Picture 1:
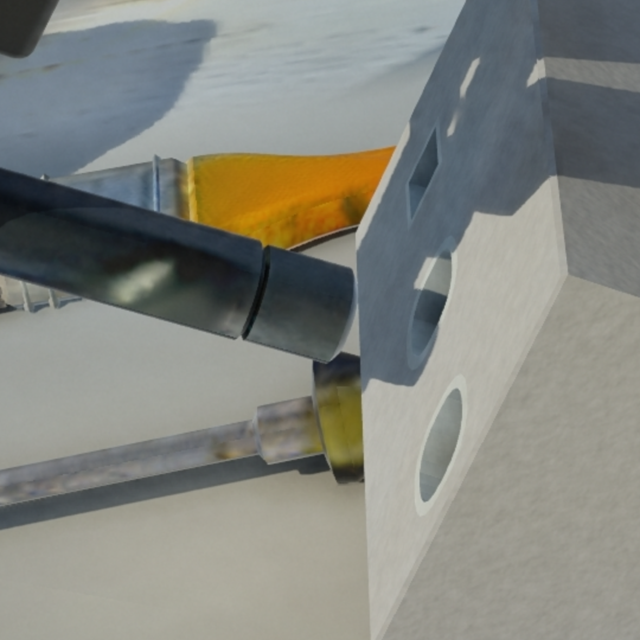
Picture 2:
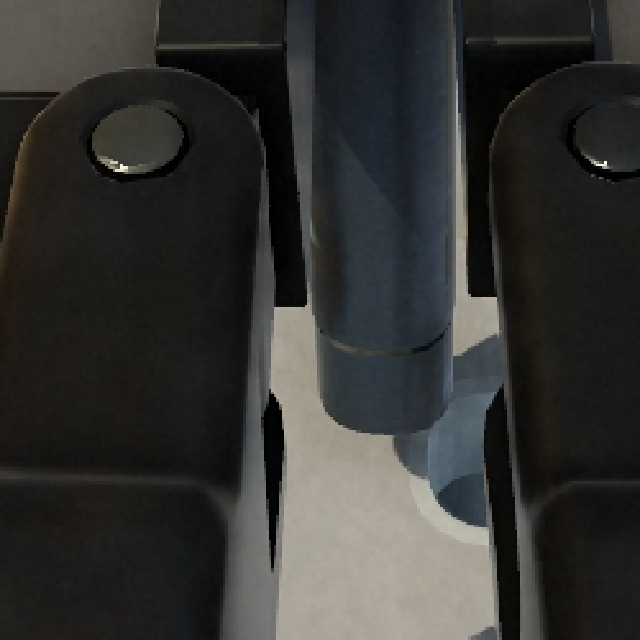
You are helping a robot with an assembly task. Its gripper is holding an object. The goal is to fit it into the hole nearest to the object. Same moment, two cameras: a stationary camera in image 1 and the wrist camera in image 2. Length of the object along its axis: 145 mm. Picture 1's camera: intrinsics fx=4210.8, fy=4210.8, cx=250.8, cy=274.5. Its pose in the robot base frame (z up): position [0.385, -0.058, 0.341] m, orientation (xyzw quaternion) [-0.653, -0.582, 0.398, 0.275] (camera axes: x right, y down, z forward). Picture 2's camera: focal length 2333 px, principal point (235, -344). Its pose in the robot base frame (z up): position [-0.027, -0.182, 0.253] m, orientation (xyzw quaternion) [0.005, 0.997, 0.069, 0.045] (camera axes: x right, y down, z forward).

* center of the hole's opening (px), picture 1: (431, 302)
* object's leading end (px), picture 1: (347, 318)
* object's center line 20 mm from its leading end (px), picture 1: (182, 272)
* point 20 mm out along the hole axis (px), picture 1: (273, 252)
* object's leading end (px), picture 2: (385, 384)
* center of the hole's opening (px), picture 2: (502, 459)
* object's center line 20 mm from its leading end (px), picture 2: (381, 224)
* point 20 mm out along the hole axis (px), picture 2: (506, 320)
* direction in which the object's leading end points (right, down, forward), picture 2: [0.05, 0.79, 0.61]
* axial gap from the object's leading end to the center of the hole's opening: 11 mm
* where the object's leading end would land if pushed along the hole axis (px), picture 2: (388, 458)
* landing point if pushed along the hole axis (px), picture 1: (435, 346)
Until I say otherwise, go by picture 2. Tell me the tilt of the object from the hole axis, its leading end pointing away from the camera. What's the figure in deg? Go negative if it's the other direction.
-3
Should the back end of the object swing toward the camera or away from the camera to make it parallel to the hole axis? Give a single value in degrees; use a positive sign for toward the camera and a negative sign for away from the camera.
3
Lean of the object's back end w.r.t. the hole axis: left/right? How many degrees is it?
0 degrees
